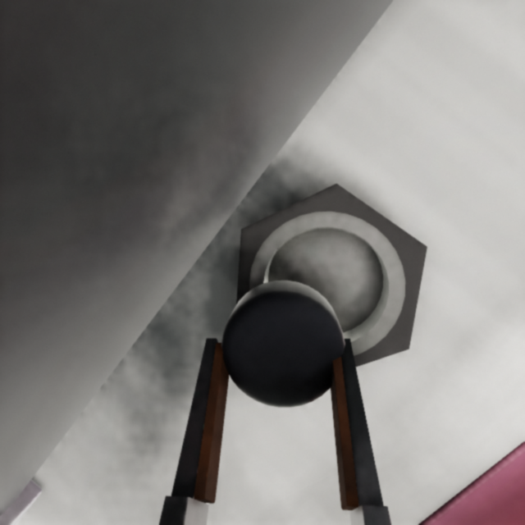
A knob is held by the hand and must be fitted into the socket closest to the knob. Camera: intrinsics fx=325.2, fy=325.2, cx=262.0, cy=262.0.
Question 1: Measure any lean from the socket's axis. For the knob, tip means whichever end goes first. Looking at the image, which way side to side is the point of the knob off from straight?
Left
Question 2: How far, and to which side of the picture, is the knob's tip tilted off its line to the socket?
5° to the left
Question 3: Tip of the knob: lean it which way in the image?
Right
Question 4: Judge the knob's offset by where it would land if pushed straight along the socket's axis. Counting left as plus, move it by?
-13.3 mm
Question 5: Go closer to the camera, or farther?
Closer.
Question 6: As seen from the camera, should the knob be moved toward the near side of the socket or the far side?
near
